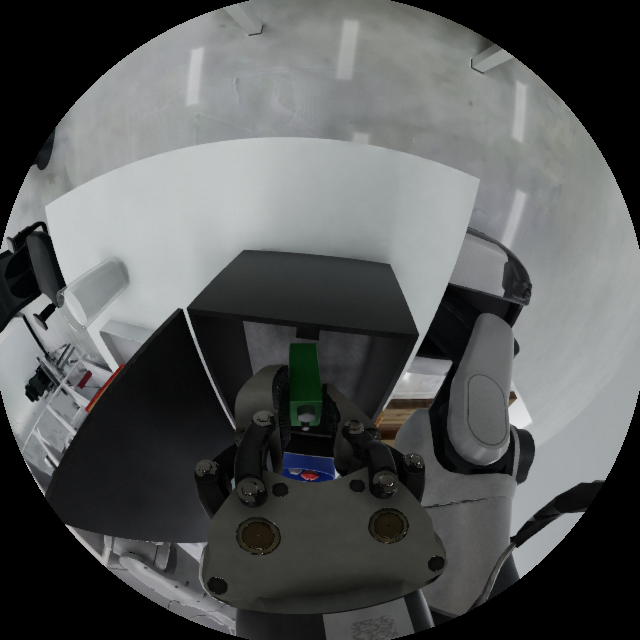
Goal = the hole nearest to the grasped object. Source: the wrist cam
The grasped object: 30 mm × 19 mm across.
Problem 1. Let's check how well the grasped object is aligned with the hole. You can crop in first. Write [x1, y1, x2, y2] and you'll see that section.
[190, 270, 400, 480]
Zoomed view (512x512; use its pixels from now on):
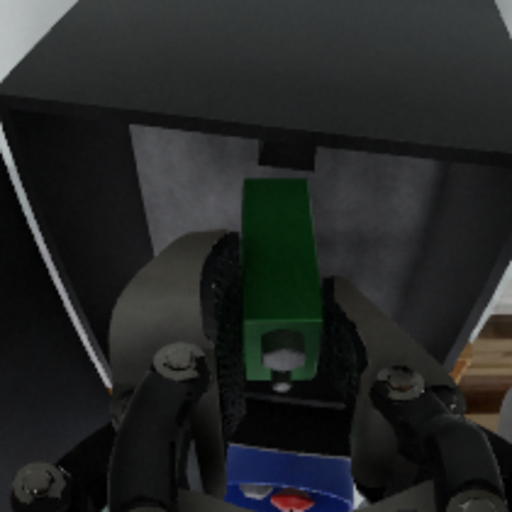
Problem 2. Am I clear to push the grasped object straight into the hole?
No. Swing the grasped object's tail end 9.8° to the left and 3.1° away from the viewer, pivoting on its leading end. Shift the grasped object 0.8 mm to the left and 1.7 mm toward the viewer. Then slide it straight in.
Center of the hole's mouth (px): x=287, y=135
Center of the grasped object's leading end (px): x=274, y=212
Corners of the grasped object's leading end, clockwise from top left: x=242, y=175, x=308, y=175, x=302, y=244, x=243, y=244
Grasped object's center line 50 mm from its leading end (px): x=281, y=354
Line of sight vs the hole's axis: 39.3°
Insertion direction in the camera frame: [0.09, -0.60, 0.79]
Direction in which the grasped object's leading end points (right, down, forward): [-0.09, -0.58, 0.81]
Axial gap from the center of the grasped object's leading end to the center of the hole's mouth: 35.8 mm
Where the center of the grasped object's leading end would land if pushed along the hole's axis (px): x=289, y=139
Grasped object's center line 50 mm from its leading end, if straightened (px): x=245, y=355
